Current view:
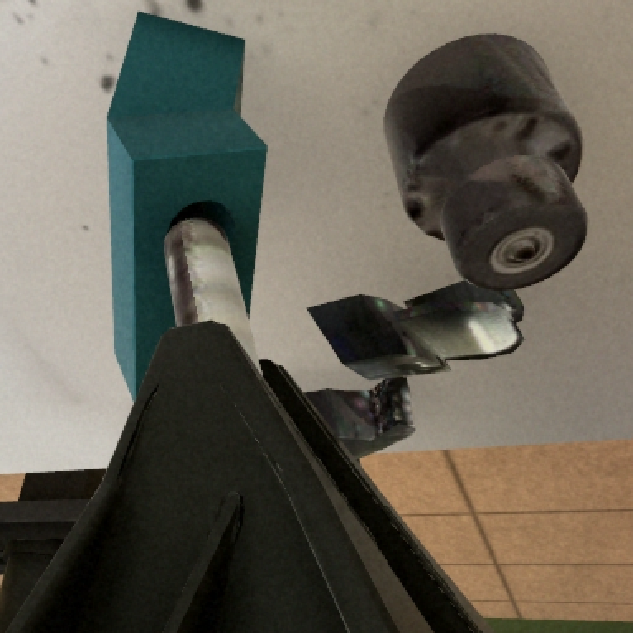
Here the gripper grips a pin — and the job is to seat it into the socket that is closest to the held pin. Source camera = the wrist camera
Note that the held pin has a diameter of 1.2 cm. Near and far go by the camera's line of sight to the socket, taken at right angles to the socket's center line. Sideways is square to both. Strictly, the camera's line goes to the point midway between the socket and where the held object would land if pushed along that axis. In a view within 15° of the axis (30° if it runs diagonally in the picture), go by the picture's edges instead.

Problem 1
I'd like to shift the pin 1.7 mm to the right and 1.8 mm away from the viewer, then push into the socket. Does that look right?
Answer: No. Tilt the pin's back end 13 degrees to the right and 4 degrees toward the viewer, pivoting on its leading end. Then make that move, and guide it straight in.
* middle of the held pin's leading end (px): (194, 238)
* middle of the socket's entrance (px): (201, 233)
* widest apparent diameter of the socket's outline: 72 px
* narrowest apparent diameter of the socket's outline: 58 px
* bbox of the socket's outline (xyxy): [166, 200, 235, 263]
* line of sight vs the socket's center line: 36 degrees
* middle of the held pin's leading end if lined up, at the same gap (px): (205, 239)
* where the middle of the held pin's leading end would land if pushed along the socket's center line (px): (190, 231)
